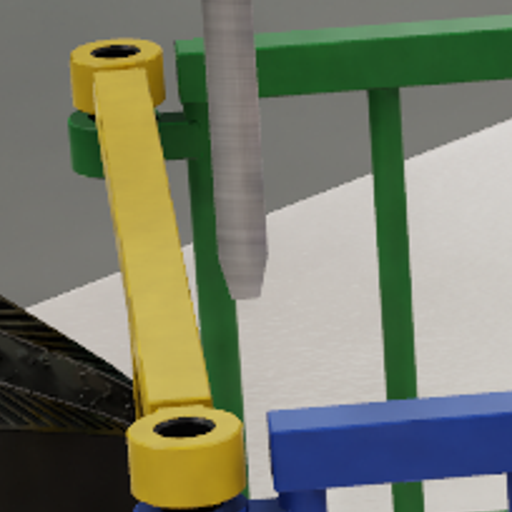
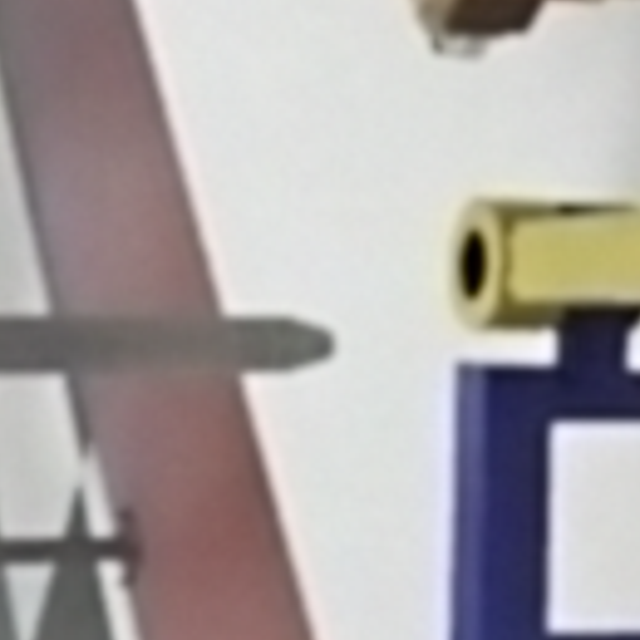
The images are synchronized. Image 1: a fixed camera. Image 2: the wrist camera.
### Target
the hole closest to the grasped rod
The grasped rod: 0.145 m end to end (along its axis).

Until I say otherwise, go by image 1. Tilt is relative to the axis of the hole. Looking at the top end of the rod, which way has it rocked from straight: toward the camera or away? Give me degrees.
Away from the camera, 12°
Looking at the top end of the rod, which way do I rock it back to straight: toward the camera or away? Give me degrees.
Toward the camera, 12°
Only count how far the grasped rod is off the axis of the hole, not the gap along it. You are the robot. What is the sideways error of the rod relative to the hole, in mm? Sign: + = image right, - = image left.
+8.5 mm
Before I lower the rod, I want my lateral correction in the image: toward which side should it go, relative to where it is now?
The left.
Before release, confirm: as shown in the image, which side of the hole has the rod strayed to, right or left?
Right
